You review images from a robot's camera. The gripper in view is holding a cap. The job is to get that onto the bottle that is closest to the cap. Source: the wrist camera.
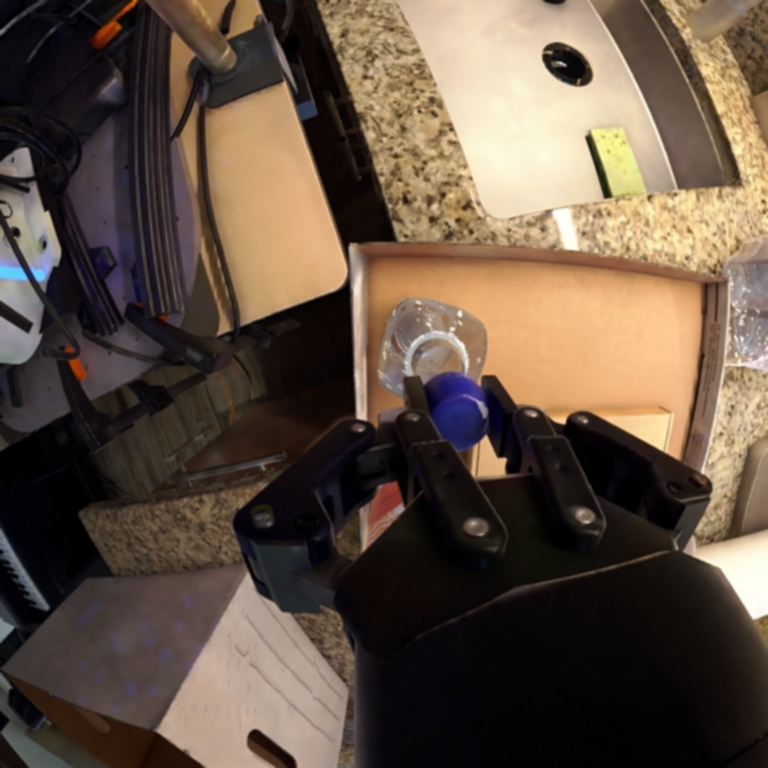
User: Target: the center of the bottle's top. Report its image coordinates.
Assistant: (440, 371)
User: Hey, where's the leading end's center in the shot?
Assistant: (449, 399)
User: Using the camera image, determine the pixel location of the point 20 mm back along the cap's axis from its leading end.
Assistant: (458, 423)
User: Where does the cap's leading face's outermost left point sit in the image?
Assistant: (417, 400)
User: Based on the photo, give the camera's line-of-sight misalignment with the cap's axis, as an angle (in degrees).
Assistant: 31 degrees
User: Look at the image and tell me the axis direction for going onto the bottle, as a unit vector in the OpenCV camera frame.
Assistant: [0.04, -0.23, 0.97]
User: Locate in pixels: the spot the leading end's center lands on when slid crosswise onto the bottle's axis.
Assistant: (442, 374)
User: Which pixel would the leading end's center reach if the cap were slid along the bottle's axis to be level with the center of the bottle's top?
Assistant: (447, 395)
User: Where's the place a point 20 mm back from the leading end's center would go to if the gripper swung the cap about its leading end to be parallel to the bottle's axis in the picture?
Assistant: (455, 413)
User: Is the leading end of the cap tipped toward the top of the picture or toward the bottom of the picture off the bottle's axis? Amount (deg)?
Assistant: Up, 13 degrees
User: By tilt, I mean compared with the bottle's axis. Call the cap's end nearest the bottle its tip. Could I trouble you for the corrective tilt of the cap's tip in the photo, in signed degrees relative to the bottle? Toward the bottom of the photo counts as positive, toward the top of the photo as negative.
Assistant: +13°
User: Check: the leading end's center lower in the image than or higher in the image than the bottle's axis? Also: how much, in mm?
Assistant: Lower, 12 mm
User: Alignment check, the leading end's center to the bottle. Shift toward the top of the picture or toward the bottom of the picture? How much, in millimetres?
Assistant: Up, 12 mm
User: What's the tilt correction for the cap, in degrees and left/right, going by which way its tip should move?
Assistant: 4° right
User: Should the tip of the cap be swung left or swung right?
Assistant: It should be swung right.
